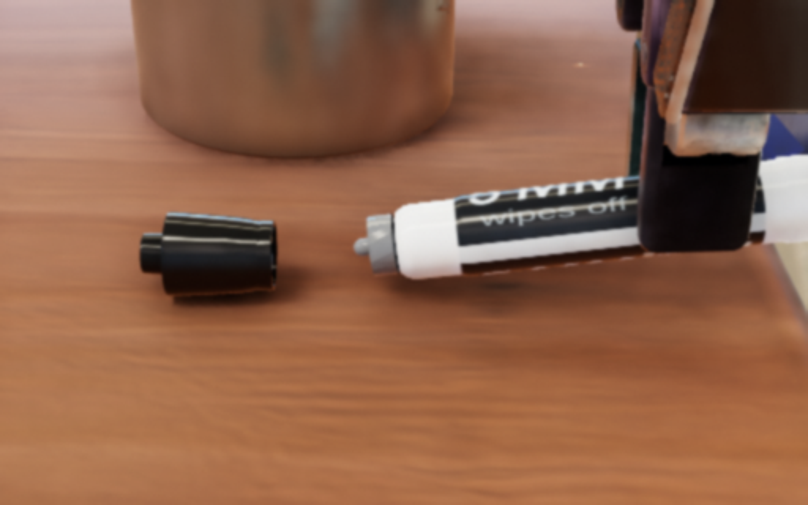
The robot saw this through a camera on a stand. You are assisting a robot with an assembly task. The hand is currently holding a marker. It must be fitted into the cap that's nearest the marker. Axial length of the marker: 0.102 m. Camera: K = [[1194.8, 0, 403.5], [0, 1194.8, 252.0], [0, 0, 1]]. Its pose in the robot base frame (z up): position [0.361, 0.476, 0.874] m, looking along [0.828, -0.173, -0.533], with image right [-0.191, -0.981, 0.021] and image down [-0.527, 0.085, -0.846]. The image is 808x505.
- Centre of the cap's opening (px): (274, 255)
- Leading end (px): (353, 248)
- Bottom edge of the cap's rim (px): (273, 287)
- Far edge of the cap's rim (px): (277, 255)
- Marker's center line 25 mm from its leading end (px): (467, 235)
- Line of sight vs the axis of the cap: 85.2°
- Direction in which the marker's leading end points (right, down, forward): [-0.99, 0.11, 0.08]
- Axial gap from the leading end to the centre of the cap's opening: 0.0173 m
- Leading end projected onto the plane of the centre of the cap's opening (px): (274, 246)

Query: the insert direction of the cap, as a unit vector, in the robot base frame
[0.18, 0.98, 0.01]

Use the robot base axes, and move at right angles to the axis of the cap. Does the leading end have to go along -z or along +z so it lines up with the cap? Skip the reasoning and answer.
-z

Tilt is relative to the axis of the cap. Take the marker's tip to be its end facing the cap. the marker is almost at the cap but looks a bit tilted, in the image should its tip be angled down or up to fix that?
its tip should be angled up.

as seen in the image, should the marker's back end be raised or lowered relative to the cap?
it should be lowered.

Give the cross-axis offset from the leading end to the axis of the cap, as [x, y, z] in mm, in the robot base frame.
[-0.1, 0.0, -2.2]

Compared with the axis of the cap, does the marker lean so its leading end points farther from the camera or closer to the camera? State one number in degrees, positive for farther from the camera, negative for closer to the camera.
5.8

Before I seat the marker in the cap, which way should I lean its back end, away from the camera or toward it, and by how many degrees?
Away from the camera, by 5.8 degrees.

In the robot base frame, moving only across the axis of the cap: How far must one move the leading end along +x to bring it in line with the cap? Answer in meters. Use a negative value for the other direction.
-0.0001

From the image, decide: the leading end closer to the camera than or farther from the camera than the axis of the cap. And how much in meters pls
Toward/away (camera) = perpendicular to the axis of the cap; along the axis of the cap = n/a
Hard to tell from this view: probably between 0.0100 m closer and 0.0080 m farther. A closer look or another angle would help.
